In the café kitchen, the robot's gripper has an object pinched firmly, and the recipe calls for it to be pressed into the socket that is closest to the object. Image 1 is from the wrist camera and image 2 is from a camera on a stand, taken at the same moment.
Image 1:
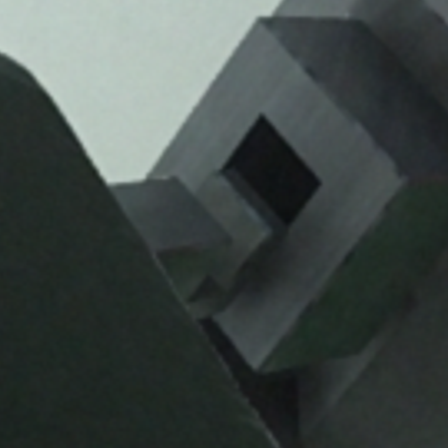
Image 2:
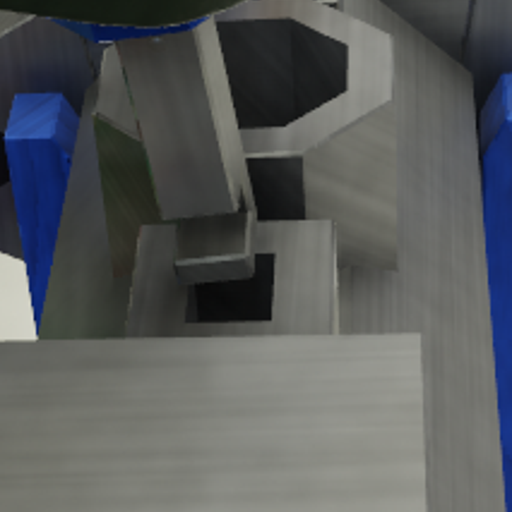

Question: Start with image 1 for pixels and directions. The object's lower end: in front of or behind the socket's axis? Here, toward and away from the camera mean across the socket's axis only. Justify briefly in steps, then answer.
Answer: Image 1: leading end at (228, 240), socket at (256, 194)
Image 2: leading end at (218, 250), socket at (230, 287)
Let g be the gap along the axis, d the offset away from image 1's camera, and s the offset downward in image 1
s ≈ 2.8 mm
In image 1 it looks 2.1 mm out along the axis: 0.62 g + 0.78 d - 0.01 s = 2.1
In image 2 it looks -0.7 mm across the axis (right is positive): 0.72 d - 0.69 s = -0.7
Solving: g = 1.3 mm, d = 1.7 mm
Answer: behind
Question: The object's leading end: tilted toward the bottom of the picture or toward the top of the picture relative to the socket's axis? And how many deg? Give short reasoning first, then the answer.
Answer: Leading end at (228, 240)
10 mm back along its center line: (142, 256)
If it were straight, that would be at (126, 251)
The difference has a component of 5.9 px toward the bottom of the picture
At about 16.28 px/mm, that's 5.9 / 16.28 = 0.4 mm
Its tail end leans asin(0.4 / 10) = 2° that way, so its leading end points toward the top of the picture
Answer: up, 2°
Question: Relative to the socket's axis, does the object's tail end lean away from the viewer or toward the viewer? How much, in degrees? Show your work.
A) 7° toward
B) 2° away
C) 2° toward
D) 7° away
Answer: Leading end at (228, 240)
10 mm back along its center line: (142, 256)
If it were straight, that would be at (126, 251)
The difference has a component of 14.4 px toward the viewer
At about 11.94 px/mm, that's 14.4 / 11.94 = 1.2 mm
Its tail end leans asin(1.2 / 10) = 7° that way, so its leading end points away from the viewer
Answer: A
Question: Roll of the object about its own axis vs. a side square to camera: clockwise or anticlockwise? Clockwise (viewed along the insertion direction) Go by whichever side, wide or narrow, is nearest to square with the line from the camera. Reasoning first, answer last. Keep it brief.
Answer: Across its leading end, its midline runs from (199, 208) to (257, 273)
Square to the camera, that would run from (220, 195) to (236, 285)
So it's rolled about 36° anticlockwise
Answer: anticlockwise
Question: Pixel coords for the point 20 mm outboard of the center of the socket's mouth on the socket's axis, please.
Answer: (43, 212)
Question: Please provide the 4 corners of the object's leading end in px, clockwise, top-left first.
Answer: (233, 165), (292, 230), (223, 315), (166, 250)
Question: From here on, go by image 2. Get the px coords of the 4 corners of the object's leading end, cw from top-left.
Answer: (184, 222), (257, 214), (253, 280), (178, 287)
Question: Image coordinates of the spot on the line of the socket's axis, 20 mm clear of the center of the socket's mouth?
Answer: (212, 72)
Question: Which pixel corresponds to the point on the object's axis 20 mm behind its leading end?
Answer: (169, 47)
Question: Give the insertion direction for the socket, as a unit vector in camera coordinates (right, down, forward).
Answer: [0.14, 0.77, 0.62]
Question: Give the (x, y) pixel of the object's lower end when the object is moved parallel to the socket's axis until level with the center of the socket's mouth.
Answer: (219, 263)
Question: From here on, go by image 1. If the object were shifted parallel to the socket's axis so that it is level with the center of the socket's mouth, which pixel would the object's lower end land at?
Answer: (241, 239)
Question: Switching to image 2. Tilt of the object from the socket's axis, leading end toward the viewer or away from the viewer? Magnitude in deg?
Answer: away, 3°
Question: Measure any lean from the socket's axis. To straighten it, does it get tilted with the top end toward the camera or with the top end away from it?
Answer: Top away
